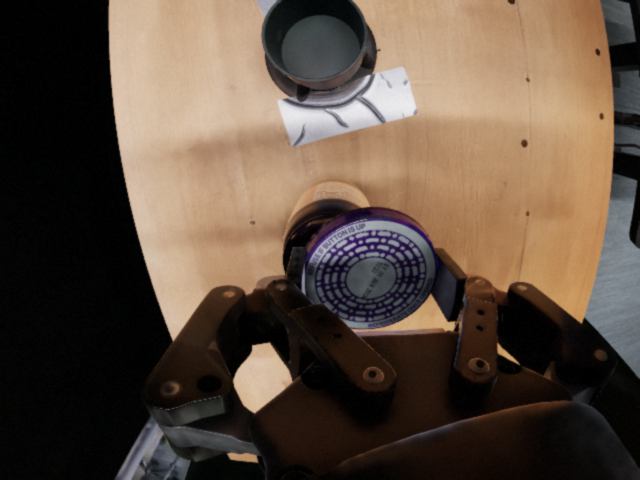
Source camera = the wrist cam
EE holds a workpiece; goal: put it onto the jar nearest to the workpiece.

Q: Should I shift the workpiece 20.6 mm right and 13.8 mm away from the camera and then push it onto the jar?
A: No. That move goes the wrong way. Swing the workpiece's rear end 2° left and 9° towards the camera, pivoting on its leading end. Shift the workpiece 20.6 mm left and 13.8 mm away from the camera. Then push it straight on.

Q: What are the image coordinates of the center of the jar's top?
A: (331, 267)

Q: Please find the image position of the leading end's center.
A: (369, 269)

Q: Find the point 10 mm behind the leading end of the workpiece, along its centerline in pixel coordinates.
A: (372, 281)

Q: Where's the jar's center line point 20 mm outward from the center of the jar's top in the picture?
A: (330, 283)

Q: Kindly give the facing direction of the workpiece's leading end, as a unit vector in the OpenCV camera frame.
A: [-0.01, -0.48, 0.88]

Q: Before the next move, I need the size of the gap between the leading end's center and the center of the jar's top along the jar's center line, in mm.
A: 34.8 mm

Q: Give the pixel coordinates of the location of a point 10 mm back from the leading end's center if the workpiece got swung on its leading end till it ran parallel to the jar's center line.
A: (371, 278)

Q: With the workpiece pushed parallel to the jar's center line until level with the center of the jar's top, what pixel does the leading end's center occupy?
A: (363, 244)

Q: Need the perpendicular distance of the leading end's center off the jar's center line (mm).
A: 24.8 mm
